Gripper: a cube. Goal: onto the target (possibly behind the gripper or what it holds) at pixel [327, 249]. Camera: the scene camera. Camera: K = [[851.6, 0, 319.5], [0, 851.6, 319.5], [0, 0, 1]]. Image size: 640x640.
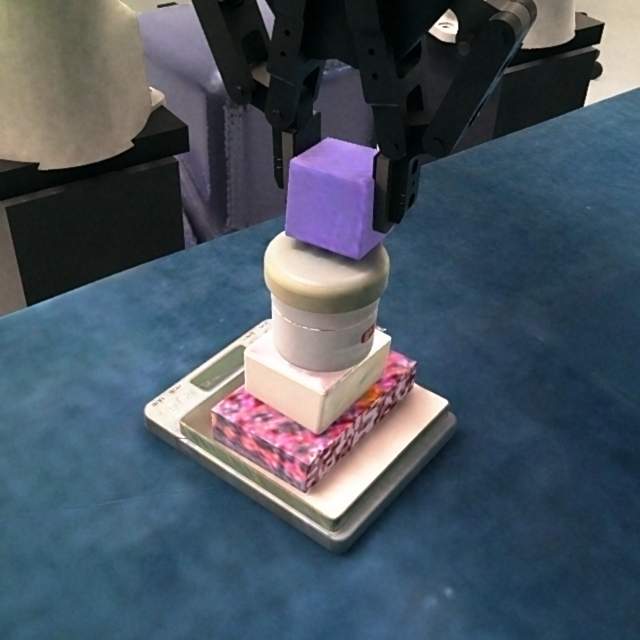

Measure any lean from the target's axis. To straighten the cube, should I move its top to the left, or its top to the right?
Top to the left
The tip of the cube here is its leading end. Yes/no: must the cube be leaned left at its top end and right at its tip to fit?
yes
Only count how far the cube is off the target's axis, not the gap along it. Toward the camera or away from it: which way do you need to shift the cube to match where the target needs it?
Toward
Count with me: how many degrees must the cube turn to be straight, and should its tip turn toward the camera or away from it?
6 degrees, away from the camera.
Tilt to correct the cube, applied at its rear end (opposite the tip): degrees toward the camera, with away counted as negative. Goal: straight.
6°
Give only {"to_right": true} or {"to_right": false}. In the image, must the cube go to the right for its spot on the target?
{"to_right": false}
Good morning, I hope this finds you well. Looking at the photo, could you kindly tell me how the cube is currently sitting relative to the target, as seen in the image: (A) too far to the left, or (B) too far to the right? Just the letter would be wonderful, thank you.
B
